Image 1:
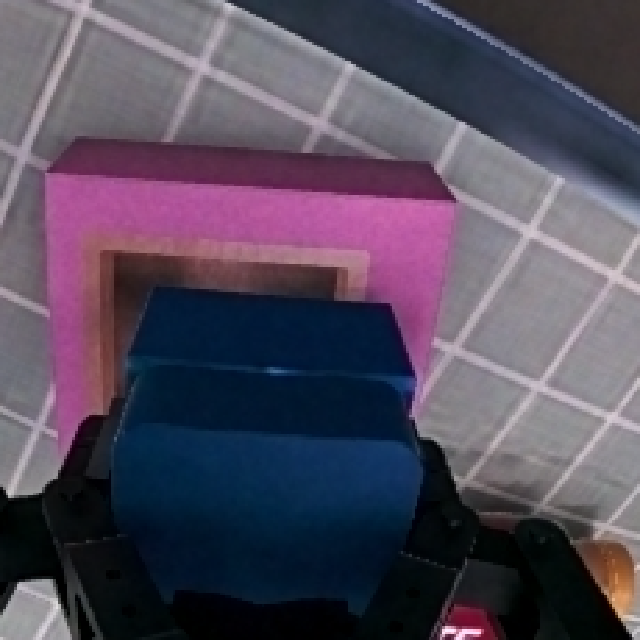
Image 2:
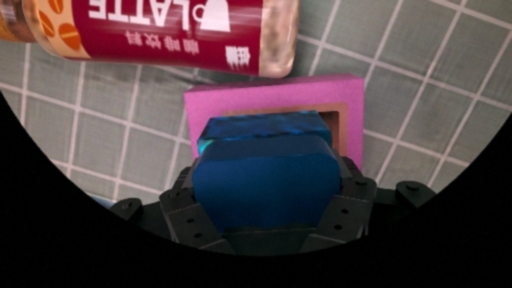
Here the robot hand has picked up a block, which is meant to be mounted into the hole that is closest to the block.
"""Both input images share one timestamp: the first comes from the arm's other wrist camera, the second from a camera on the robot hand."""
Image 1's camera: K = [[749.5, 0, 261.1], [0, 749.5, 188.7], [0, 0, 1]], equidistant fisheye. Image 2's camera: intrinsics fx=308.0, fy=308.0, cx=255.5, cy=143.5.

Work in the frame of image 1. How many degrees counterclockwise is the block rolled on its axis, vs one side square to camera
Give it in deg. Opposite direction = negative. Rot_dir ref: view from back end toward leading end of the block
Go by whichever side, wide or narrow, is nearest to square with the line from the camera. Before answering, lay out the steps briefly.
Across its leading end, its midline runs from (149, 387) to (375, 404)
Square to the camera, that would run from (149, 393) to (376, 398)
So it's rolled about 4° clockwise
Final answer: -4
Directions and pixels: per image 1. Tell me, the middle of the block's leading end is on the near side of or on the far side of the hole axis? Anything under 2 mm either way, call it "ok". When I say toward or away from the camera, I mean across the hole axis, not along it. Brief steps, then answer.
Image 1: leading end at (262, 397), hole at (217, 366)
Image 2: leading end at (266, 163), hole at (287, 165)
Let g be the gap along the axis, d the offset away from image 1's camera, and s the offset to the right in image 1
s ≈ 13.0 mm
In image 1 it looks 7.5 mm out along the axis: 0.54 g + 0.84 d - 0.05 s = 7.5
In image 2 it looks -3.3 mm out along the axis: 0.38 g - 0.92 d - 0.09 s = -3.3
Solving: g = 7.0 mm, d = 5.2 mm
Final answer: Far side
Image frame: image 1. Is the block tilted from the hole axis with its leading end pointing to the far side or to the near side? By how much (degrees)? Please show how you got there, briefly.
If it were straight, the block would be seen about 35° from end-on
It's seen about 32° from end-on
Its back end leans 35 - 32 = 3° to the near side, so its leading end points to the far side
Final answer: 3 degrees to the far side
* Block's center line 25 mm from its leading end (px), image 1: (261, 450)
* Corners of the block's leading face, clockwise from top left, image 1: (151, 283), (393, 303), (359, 491), (148, 476)
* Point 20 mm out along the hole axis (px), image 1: (213, 407)
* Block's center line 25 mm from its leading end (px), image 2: (266, 182)
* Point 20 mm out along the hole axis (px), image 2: (289, 178)
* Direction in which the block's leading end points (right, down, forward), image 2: [0.01, -0.35, 0.94]
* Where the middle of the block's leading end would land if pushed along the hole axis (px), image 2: (266, 159)
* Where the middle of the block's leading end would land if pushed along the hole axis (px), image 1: (263, 384)
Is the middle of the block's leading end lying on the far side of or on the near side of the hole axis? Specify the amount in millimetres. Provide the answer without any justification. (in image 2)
5.3 mm to the near side
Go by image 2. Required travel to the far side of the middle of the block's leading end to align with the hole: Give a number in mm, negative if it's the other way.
+5.3
